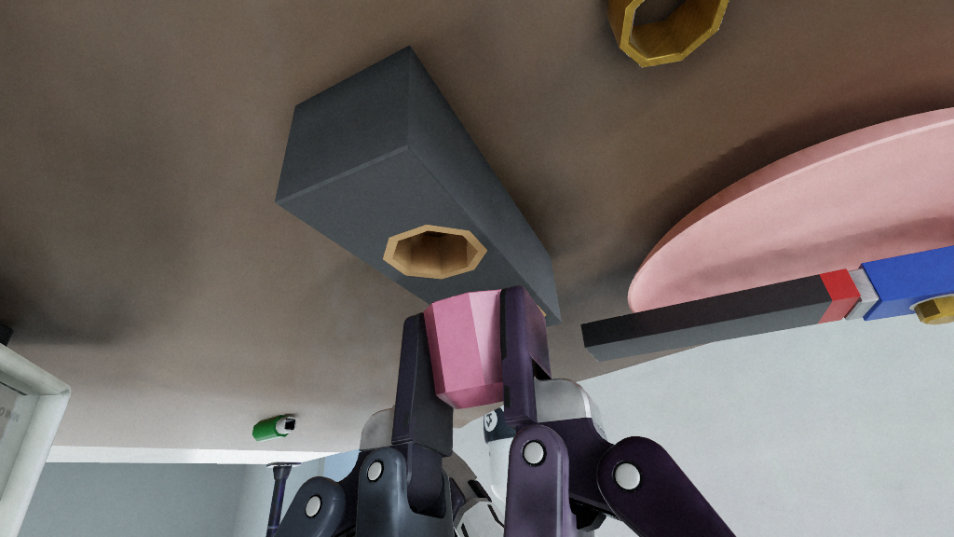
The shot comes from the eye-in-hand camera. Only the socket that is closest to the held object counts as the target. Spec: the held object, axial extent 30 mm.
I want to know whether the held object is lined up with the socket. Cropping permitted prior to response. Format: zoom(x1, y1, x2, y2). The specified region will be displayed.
zoom(260, 80, 600, 420)
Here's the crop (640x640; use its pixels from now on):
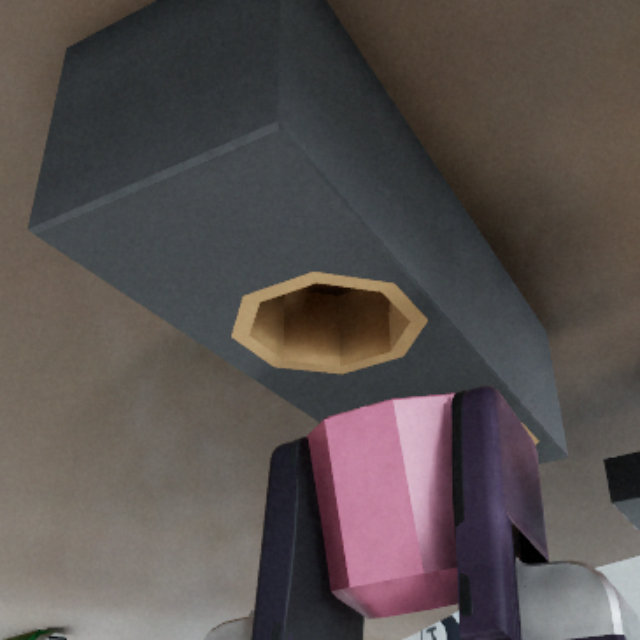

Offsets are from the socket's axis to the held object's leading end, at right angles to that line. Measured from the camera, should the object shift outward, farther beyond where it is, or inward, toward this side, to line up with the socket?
Outward

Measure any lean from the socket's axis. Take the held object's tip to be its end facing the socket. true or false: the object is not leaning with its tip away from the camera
true

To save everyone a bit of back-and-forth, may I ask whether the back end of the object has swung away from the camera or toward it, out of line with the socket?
Away
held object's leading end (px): (396, 418)
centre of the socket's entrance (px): (329, 328)
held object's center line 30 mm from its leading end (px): (430, 607)
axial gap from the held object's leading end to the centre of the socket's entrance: 26.5 mm
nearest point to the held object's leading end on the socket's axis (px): (331, 454)
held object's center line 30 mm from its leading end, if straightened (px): (408, 606)
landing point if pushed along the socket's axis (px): (388, 284)
